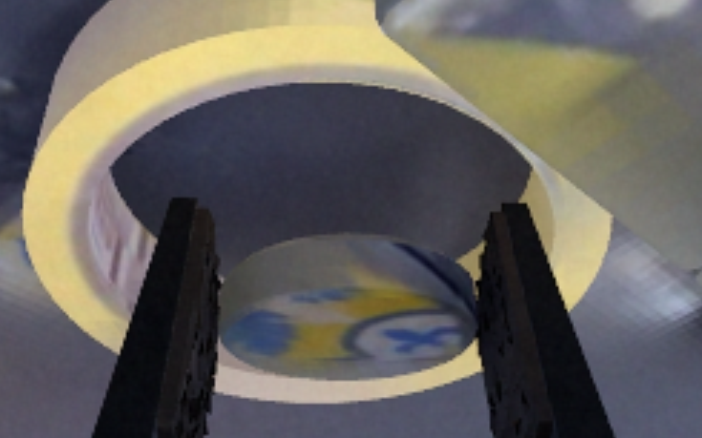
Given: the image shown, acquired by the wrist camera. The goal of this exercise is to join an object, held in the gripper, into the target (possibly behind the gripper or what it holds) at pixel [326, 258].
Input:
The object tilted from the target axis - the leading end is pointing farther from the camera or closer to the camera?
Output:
closer
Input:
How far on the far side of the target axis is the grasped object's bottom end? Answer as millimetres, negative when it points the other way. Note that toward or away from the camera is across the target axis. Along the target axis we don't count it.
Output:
1.2
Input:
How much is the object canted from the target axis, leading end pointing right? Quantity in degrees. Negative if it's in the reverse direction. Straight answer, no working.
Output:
1
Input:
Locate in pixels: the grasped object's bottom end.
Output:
(349,284)
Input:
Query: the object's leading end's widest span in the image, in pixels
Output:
247
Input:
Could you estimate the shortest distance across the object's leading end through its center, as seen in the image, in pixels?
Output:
98
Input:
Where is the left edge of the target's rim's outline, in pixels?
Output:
(91,263)
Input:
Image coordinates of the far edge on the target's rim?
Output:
(330,379)
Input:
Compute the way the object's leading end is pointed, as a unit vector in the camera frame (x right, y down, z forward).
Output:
[-0.04, -0.90, 0.43]
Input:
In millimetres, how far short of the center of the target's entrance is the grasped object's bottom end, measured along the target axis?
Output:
4.9 mm
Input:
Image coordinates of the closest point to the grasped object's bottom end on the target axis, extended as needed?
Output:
(326,280)
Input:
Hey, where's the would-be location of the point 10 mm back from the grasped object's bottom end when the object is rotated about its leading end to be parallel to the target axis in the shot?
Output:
(350,331)
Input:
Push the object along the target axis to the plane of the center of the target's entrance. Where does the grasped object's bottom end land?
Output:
(348,262)
